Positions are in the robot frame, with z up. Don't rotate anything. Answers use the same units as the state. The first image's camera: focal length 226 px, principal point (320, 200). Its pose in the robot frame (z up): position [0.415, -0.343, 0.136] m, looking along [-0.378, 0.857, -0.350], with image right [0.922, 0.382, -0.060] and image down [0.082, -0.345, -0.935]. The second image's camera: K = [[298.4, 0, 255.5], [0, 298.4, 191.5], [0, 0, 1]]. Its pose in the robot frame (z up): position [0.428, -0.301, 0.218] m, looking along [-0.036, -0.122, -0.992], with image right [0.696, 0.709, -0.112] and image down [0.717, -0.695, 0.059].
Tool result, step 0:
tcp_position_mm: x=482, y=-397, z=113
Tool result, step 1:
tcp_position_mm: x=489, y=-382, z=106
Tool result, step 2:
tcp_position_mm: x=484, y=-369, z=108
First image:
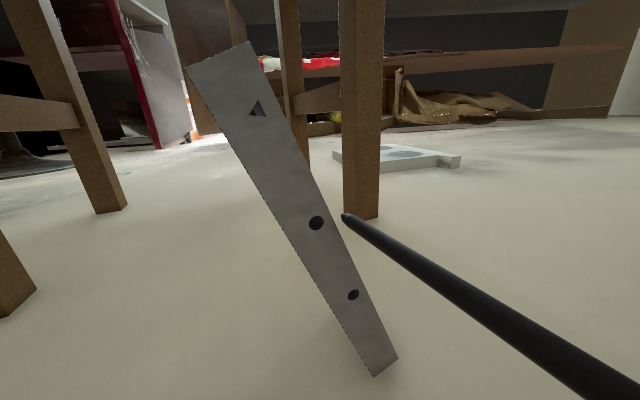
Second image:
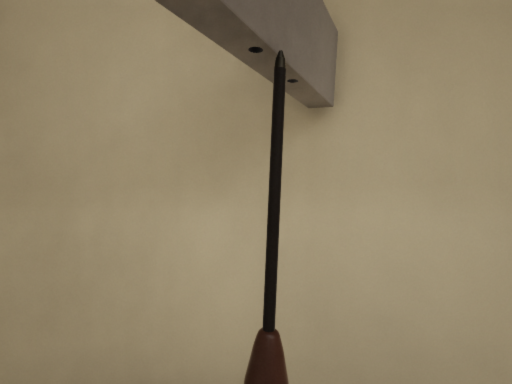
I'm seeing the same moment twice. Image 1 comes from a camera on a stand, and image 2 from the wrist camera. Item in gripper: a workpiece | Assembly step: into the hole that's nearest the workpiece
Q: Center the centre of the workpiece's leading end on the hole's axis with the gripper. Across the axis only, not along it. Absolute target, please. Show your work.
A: Now at x=484, y=-369, z=108
Move by x=-7, y=-7, z=-1
x: 484 - 7 = 477
y: -369 - 7 = -376
z: 108 - 1 = 107
Final answer: x=477, y=-376, z=107
